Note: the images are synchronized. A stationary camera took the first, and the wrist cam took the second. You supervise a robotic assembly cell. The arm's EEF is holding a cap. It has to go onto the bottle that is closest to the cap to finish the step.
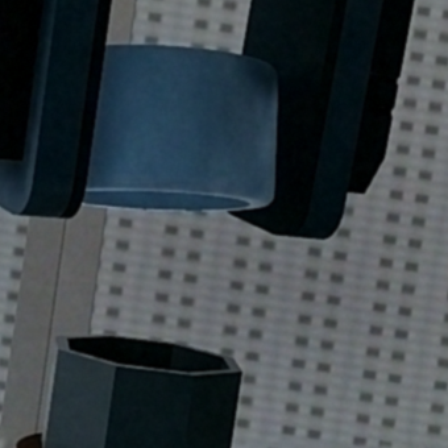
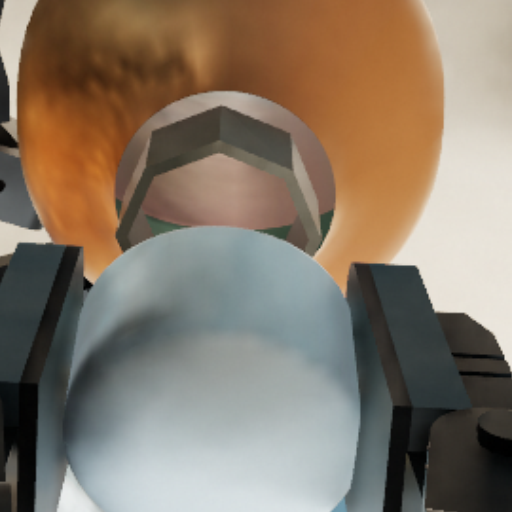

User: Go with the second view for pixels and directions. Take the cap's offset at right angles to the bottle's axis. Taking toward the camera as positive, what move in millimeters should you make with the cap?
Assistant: 3 mm
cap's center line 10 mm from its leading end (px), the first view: (158, 120)
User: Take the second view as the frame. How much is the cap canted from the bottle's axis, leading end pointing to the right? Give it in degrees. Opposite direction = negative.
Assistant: -1
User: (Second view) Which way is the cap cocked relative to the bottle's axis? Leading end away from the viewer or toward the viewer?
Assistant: toward
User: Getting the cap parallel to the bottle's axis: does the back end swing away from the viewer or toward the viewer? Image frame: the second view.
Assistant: toward
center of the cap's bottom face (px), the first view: (155, 200)
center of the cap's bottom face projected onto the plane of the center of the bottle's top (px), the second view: (219, 265)
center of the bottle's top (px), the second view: (218, 238)
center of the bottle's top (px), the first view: (148, 353)
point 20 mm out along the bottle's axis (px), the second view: (214, 311)
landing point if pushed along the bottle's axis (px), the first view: (134, 347)
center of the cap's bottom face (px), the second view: (216, 335)
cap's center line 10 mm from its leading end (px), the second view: (214, 398)
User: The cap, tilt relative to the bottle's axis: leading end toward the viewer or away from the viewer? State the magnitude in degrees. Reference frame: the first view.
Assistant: 11 degrees toward
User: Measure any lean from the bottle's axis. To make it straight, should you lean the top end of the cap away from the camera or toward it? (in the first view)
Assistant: toward
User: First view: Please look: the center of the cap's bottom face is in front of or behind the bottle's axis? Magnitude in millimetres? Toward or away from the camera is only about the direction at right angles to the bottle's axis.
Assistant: 3 mm behind
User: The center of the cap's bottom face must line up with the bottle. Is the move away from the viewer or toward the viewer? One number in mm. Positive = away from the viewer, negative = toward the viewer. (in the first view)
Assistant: -3
